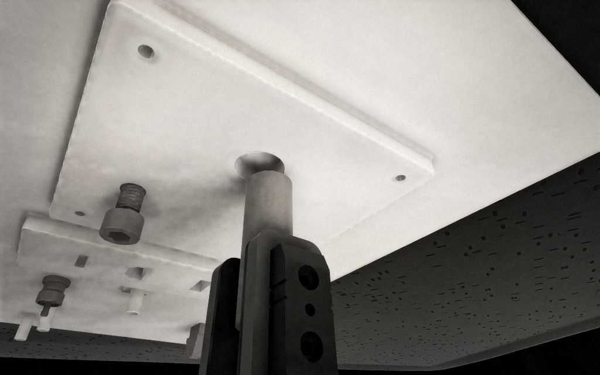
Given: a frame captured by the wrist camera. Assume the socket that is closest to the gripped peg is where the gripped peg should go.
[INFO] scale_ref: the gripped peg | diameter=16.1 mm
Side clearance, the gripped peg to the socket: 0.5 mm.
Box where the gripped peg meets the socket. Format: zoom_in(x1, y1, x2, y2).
zoom_in(210, 110, 330, 230)
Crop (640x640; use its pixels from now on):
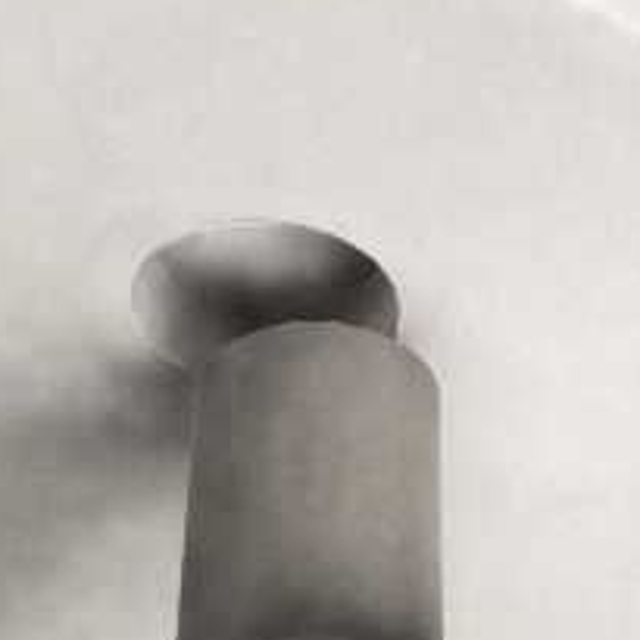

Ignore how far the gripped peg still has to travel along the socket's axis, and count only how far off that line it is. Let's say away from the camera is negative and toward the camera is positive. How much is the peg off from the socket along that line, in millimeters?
-5 mm
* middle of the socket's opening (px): [264, 310]
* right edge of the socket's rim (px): [397, 317]
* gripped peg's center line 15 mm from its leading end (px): [312, 587]
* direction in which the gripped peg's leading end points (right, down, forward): [-0.02, -0.81, 0.58]
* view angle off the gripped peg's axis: 54°

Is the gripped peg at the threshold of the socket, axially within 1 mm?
no
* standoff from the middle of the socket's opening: 3 mm
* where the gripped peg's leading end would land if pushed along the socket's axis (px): [319, 358]
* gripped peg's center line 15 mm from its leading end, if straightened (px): [311, 588]
